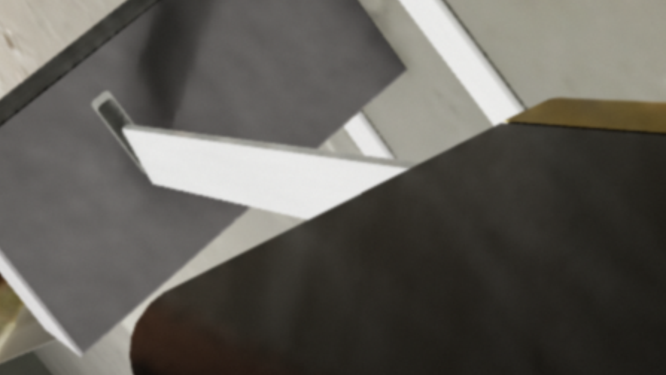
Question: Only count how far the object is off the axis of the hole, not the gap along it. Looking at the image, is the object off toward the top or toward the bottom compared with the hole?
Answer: It's off toward the bottom of the image.
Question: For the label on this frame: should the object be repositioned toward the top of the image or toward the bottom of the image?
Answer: Top
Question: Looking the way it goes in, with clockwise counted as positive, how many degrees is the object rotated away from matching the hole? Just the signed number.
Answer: +7
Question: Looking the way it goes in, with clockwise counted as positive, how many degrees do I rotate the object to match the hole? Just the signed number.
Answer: -7
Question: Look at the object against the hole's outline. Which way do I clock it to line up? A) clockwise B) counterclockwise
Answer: B
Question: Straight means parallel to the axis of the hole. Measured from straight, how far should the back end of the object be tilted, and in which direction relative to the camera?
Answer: 5°, toward the camera
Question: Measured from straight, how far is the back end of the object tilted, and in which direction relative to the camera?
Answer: 5°, away from the camera
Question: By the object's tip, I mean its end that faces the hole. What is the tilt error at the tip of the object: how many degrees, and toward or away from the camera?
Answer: 5° toward the camera
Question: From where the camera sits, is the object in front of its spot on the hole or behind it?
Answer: behind
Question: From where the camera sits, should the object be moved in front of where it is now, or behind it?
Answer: in front
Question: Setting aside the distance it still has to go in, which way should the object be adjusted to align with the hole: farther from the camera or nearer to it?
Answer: Nearer
